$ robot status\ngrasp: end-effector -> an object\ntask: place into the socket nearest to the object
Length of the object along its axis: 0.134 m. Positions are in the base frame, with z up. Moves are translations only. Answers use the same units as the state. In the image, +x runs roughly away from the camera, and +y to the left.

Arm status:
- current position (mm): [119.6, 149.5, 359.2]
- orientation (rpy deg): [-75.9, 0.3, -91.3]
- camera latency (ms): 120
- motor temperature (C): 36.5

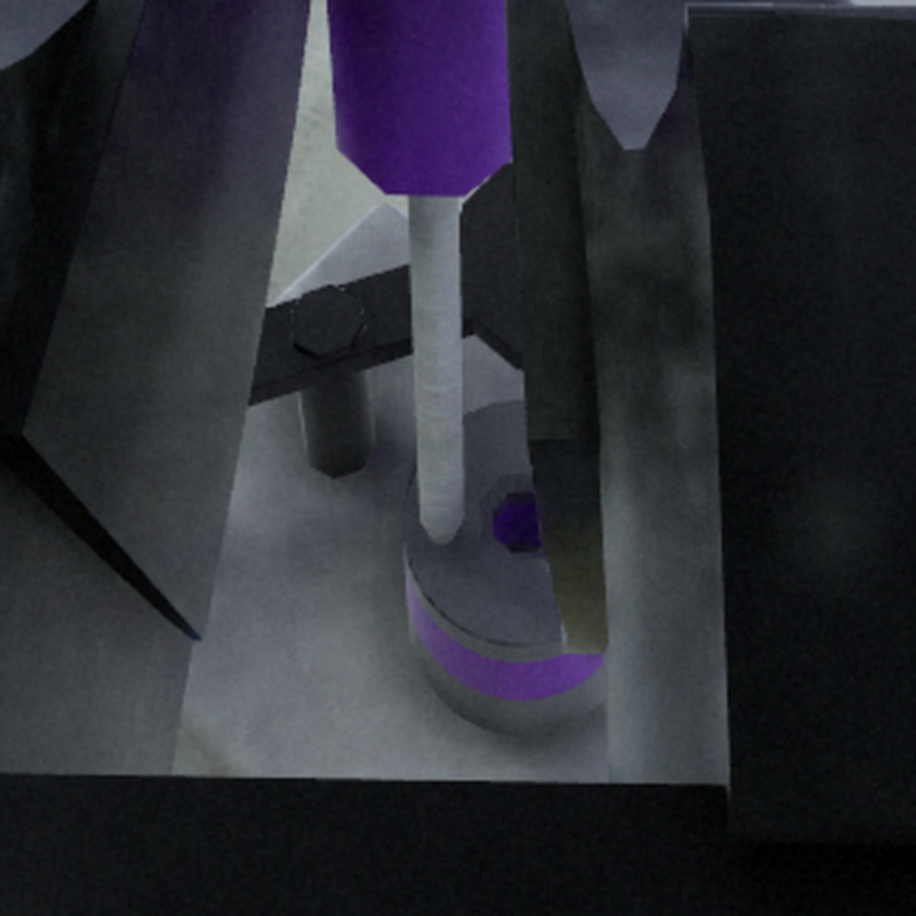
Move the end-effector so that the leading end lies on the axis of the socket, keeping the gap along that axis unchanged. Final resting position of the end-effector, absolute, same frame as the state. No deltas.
[121.9, 140.3, 359.2]
